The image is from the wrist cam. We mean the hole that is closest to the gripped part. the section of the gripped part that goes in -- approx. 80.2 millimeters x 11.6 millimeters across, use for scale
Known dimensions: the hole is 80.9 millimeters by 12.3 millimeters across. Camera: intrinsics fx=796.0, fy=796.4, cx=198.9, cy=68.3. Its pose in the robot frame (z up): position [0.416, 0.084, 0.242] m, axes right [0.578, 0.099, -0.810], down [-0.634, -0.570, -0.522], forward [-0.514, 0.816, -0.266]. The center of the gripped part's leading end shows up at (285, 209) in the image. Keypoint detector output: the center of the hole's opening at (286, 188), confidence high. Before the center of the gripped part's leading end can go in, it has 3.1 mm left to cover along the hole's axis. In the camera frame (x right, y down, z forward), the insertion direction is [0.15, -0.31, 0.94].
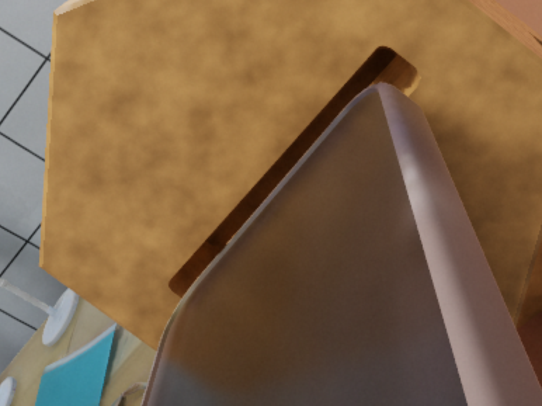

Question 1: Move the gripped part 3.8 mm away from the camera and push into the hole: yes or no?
No. That move goes the wrong way. Swing the gripped part's back end 2 degrees away from the camera, pivoting on its leading end. Shift the gripped part 3.8 mm toward the camera. Then push it straight in.
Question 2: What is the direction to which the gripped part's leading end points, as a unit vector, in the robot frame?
[-0.24, 0.95, -0.22]
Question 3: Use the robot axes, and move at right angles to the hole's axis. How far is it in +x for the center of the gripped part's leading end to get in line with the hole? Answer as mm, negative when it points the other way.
2.9
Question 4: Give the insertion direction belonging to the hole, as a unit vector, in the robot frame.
[-0.20, 0.96, -0.21]
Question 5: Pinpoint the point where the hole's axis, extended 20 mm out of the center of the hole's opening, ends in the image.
(282, 231)
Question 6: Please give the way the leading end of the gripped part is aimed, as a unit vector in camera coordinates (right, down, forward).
[0.13, -0.27, 0.95]
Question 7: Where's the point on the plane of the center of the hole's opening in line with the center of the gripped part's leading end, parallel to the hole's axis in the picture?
(286, 203)
